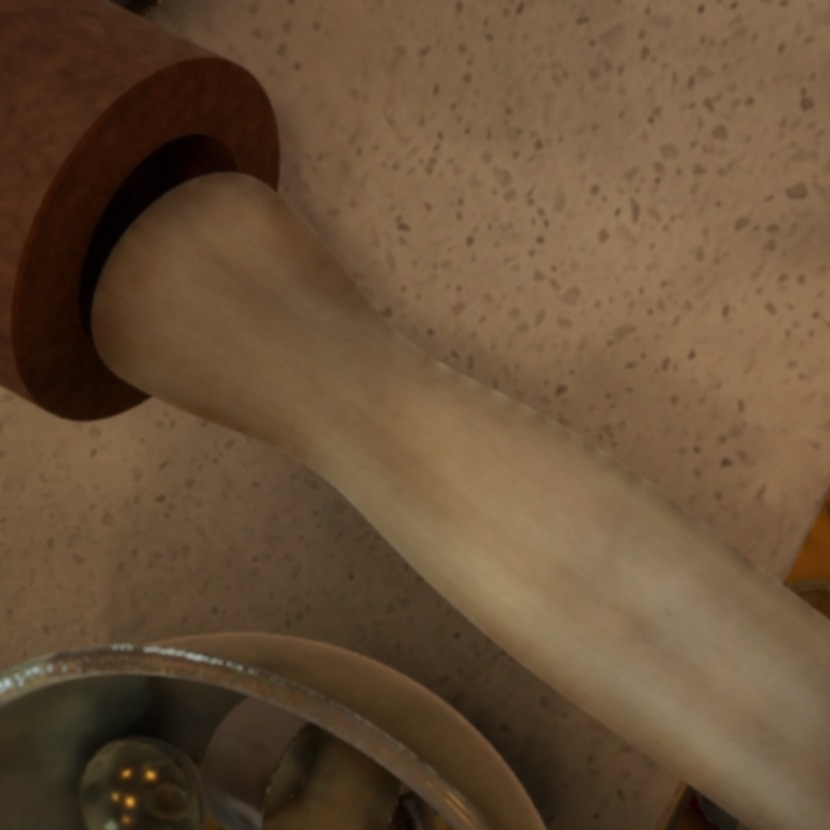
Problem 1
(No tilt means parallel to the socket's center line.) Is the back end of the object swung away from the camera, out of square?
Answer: No

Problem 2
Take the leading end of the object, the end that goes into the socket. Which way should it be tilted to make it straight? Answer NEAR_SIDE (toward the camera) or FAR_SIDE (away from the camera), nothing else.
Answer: NEAR_SIDE

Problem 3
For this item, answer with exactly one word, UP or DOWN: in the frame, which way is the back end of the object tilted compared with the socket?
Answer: DOWN

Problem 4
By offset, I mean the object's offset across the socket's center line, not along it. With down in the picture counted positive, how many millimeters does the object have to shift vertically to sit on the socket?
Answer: -2.5 mm

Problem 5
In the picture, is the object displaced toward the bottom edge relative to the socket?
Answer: Yes

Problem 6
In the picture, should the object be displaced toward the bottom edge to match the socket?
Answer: No

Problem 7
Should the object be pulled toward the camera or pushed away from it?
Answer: pushed

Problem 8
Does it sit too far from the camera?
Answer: No.
